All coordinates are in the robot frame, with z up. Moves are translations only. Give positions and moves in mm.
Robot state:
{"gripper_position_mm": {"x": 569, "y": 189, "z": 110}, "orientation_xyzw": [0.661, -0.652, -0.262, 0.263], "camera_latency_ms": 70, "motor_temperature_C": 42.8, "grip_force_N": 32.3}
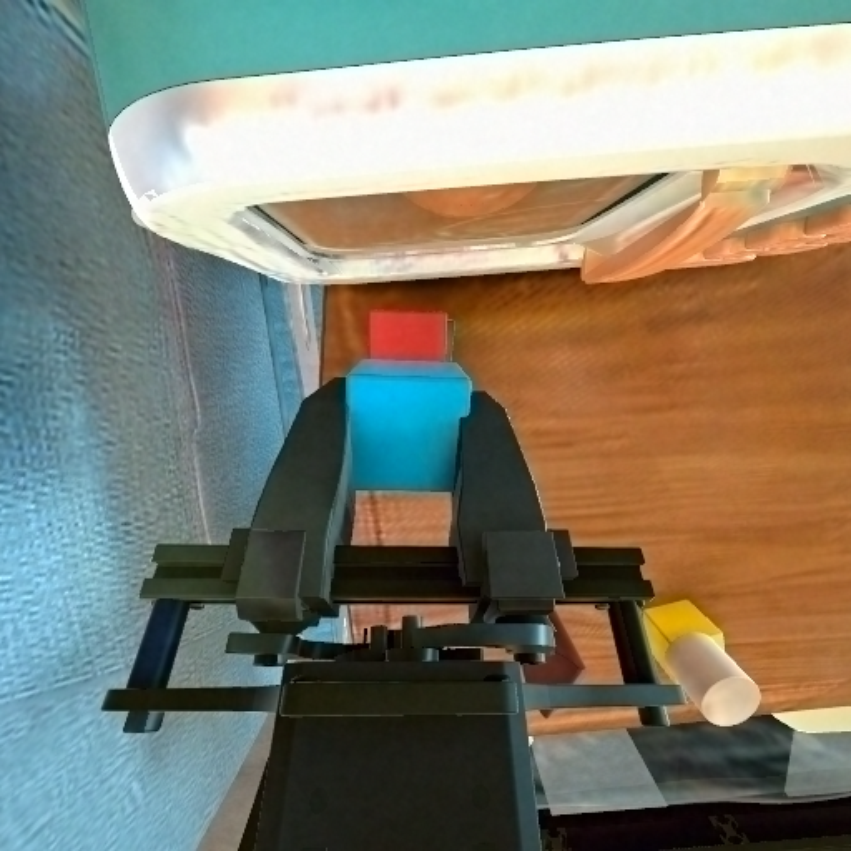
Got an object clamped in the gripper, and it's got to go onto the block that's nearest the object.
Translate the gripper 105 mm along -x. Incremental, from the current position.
{"x": -105, "y": 0, "z": 0}
